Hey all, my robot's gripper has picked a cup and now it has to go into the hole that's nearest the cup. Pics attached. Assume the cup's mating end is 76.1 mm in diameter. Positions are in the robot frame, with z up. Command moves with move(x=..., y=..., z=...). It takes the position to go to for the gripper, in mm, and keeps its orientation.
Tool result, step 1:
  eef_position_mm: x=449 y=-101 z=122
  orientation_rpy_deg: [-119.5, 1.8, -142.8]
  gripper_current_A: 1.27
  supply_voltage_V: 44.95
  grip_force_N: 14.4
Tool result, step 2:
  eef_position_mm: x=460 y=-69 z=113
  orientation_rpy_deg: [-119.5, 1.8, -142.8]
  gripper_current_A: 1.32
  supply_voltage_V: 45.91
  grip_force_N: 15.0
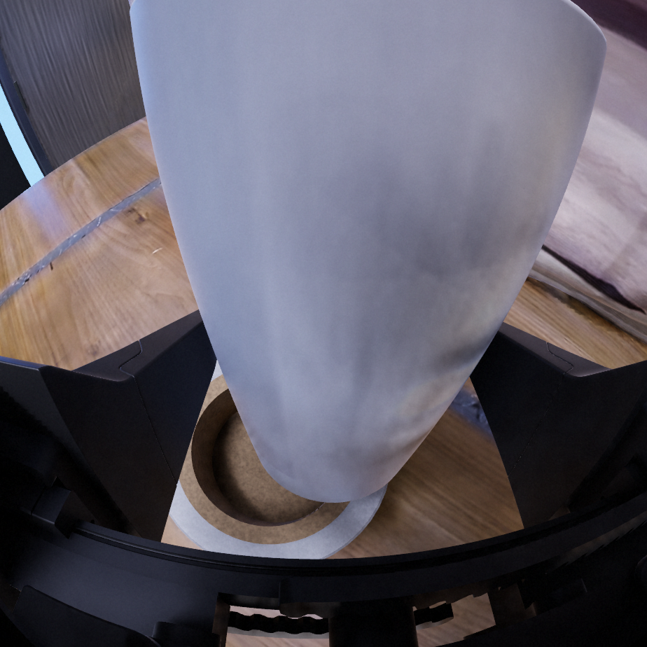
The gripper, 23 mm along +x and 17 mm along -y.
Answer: move(x=483, y=-86, z=113)
